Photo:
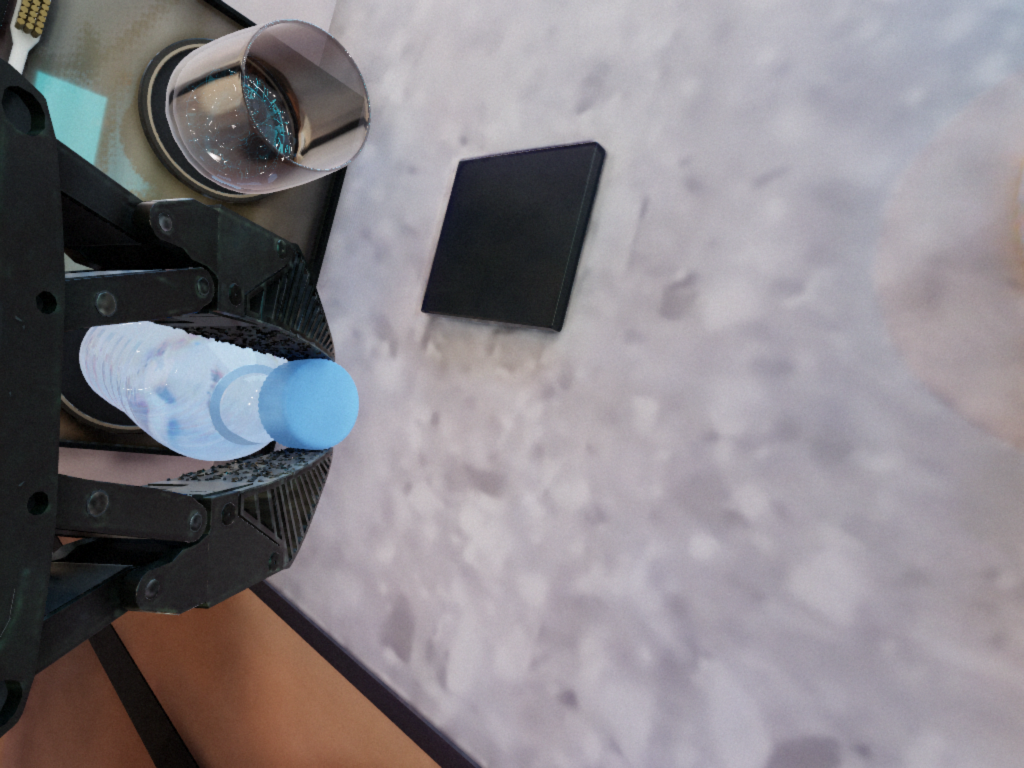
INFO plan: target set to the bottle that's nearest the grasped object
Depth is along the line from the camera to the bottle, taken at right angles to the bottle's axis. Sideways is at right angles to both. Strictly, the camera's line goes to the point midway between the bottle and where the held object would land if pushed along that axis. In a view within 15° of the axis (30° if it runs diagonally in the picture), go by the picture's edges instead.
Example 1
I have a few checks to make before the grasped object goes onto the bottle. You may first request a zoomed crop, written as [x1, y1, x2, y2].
[170, 300, 370, 500]
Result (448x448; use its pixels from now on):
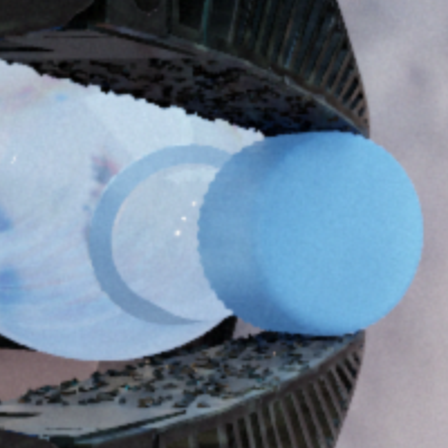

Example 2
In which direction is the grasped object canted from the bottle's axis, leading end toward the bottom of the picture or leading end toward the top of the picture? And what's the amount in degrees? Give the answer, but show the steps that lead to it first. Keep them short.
Leading end at [289, 233]
10 mm back along its center line: [329, 233]
If it were straight, that would be at [322, 245]
The difference has a component of 14.3 px toward the top of the picture
At about 6.81 px/mm, that's 14.3 / 6.81 = 2.1 mm
Its tail end leans asin(2.1 / 10) = 12° that way, so its leading end points toward the bottom of the picture
Answer: 12 degrees down

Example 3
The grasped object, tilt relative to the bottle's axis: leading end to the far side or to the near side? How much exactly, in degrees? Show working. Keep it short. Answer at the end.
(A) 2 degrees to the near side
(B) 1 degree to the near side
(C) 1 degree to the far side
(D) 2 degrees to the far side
Leading end at [289, 233]
10 mm back along its center line: [329, 233]
If it were straight, that would be at [322, 245]
The difference has a component of 2.3 px to the far side
At about 6.01 px/mm, that's 2.3 / 6.01 = 0.4 mm
Its tail end leans asin(0.4 / 10) = 2° that way, so its leading end points to the near side
Answer: A

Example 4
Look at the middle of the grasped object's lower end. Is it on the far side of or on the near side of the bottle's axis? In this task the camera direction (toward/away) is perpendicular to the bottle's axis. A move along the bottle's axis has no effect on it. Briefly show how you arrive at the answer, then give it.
Leading end at [289, 233], bottle at [214, 246]
Gap along the axis ≈ 25.5 mm
Pushed straight on, it lands at [215, 205]
Its miss has a component of 17.3 px to the near side
Scale that way ≈ 5.72 px/mm
Offset = 17.3 / 5.72 = 3.0 mm
Answer: Near side
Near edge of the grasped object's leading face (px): [203, 196]
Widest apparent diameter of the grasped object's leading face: 197 px
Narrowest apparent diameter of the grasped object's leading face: 174 px
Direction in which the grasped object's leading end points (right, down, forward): [-0.82, 0.02, 0.57]
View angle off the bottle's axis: 27 degrees
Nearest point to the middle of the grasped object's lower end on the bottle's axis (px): [288, 278]
